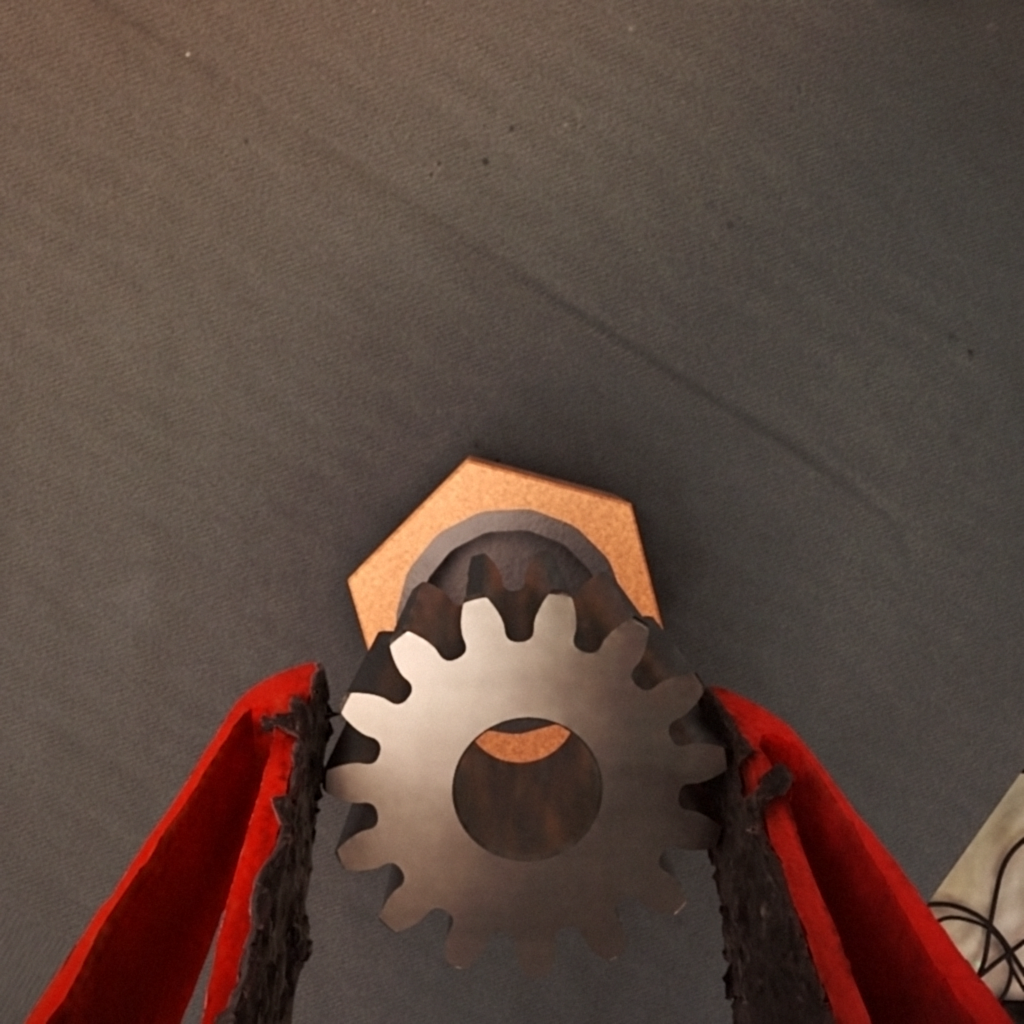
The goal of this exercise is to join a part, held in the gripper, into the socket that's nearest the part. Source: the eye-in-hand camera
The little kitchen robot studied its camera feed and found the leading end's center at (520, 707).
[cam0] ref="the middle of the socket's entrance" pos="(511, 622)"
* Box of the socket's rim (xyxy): [418, 530, 604, 713]
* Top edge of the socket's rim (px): (511, 529)
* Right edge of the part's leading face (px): (679, 706)
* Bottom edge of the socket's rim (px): (511, 713)
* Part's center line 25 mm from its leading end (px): (527, 787)
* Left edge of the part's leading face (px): (359, 708)
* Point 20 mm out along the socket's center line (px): (514, 643)
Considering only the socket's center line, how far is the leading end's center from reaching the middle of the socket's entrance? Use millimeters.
Can't tell exactly when looking along the axis: probably 82 to 104 mm. A side view would settle it.
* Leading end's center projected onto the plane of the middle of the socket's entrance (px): (505, 582)
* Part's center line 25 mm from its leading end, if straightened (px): (529, 784)
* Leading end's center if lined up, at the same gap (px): (529, 777)
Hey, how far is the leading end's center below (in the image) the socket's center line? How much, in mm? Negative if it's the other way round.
-9.6
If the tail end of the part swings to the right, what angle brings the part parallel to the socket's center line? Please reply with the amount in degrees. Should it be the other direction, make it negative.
0.4
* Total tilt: 0.9°
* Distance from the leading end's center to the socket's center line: 9.7 mm
